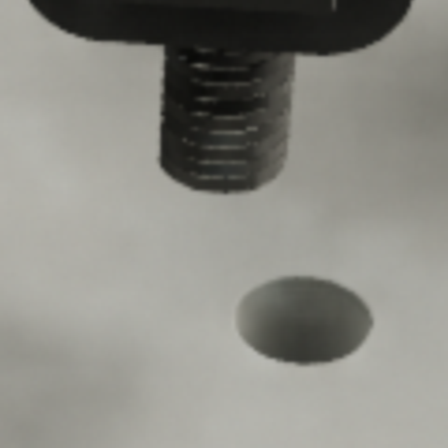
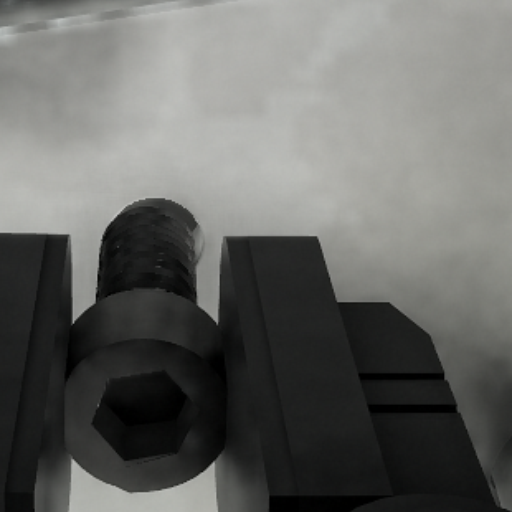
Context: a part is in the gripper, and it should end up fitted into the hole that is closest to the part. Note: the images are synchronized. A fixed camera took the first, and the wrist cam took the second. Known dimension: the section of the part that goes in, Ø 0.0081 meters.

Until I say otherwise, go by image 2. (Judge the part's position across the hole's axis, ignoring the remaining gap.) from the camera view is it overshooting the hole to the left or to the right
to the left
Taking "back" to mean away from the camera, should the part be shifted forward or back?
back
